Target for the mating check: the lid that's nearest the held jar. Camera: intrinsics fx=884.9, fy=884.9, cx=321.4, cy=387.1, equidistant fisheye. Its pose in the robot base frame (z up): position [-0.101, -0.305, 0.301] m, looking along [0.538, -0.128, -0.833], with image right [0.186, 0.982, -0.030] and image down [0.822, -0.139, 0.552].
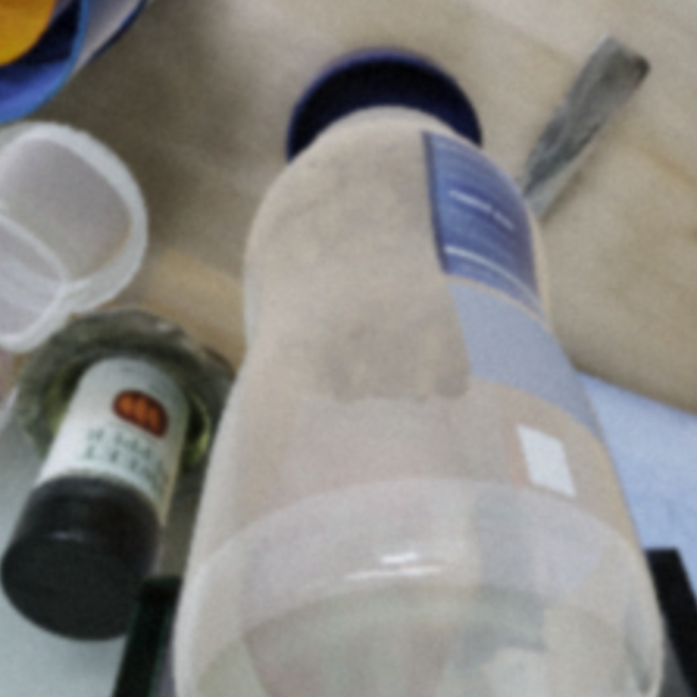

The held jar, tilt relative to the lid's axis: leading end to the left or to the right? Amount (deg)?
0°

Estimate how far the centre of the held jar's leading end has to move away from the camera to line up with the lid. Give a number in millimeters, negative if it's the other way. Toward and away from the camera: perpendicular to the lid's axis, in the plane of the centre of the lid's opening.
-12.3

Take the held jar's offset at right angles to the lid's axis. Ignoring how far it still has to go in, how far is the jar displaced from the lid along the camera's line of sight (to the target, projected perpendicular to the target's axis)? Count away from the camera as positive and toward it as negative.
+12.3 mm

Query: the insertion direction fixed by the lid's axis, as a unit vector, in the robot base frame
[0.00, 0.00, -1.00]

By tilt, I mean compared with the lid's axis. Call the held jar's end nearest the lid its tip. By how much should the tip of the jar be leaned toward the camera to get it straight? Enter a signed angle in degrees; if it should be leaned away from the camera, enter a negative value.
-4°

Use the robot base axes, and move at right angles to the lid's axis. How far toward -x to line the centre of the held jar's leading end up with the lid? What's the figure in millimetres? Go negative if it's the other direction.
12.3

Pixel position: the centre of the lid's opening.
(384, 150)

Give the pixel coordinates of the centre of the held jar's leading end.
(388, 192)

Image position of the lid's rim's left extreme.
(291, 160)

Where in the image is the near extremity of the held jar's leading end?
(378, 106)

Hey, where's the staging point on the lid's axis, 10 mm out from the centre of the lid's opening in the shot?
(385, 160)

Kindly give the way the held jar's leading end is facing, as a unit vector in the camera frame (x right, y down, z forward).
[0.03, -0.61, 0.79]

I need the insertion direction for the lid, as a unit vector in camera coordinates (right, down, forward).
[0.03, -0.55, 0.83]

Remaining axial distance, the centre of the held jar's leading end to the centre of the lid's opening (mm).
Unclear from this far: probably 0 to 26 mm. A closer look would settle it.

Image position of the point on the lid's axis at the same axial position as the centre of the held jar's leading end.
(385, 158)

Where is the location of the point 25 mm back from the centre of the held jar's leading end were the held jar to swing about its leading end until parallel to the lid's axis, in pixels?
(391, 221)

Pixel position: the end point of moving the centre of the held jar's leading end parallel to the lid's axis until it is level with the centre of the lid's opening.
(387, 184)
